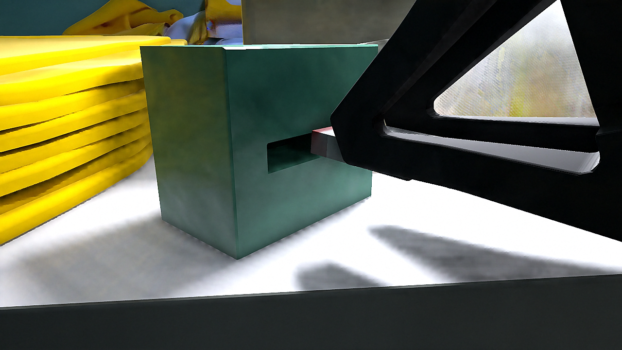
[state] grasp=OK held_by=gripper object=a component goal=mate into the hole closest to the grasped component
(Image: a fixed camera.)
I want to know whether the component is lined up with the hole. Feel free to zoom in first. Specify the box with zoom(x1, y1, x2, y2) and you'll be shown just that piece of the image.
zoom(190, 30, 420, 260)
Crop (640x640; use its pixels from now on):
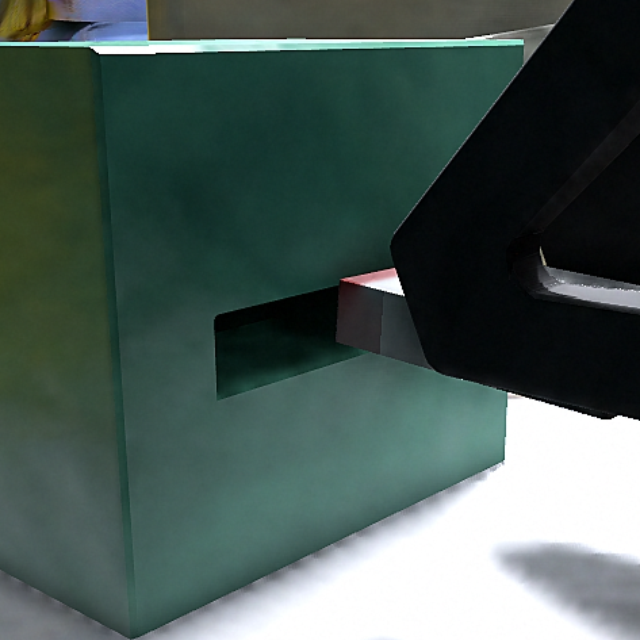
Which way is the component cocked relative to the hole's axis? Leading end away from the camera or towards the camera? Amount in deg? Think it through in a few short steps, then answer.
Leading end at (408, 293)
10 mm back along its center line: (479, 310)
If it were straight, that would be at (479, 306)
The difference has a component of 0.9 px away from the camera
At about 5.02 px/mm, that's 0.9 / 5.02 = 0.2 mm
Its rear end leans asin(0.2 / 10) = 1° that way, so its leading end points towards the camera
=> 1° towards
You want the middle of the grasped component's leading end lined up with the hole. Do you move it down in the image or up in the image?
Down
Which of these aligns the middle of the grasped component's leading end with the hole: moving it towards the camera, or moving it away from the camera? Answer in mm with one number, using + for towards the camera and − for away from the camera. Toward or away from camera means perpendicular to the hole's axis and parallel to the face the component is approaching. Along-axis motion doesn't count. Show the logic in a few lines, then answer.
Leading end at (408, 293), hole at (312, 331)
Gap along the axis ≈ 0.5 mm
Pushed straight in, it lands at (405, 292)
Its miss has a component of 83.3 px away from the camera
Scale that way ≈ 5.68 px/mm
Offset = 83.3 / 5.68 = 14.7 mm
=> 14.7
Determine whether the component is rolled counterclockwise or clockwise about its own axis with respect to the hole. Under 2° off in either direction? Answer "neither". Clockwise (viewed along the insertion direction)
neither
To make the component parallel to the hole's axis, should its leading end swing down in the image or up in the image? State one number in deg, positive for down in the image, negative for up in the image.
3
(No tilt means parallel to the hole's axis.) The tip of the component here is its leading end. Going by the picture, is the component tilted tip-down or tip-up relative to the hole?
tip-up
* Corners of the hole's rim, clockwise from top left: (213, 315), (394, 271), (393, 344), (216, 400)
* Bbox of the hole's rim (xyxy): [213, 271, 394, 400]
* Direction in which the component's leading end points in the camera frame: [-0.75, -0.26, 0.61]
